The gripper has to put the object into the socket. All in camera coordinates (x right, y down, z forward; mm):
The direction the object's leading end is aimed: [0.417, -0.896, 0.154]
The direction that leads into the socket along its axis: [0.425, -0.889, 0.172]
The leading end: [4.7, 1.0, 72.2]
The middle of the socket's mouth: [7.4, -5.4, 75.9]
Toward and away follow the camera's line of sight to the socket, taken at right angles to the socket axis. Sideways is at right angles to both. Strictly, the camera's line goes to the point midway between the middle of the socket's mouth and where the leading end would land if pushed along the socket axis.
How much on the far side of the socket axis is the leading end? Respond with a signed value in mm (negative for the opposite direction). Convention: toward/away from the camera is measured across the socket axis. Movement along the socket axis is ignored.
-2
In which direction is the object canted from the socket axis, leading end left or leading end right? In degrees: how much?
1° left
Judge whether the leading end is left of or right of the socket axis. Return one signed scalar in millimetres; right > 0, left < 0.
0
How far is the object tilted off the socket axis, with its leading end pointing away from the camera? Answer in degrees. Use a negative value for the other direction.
-1
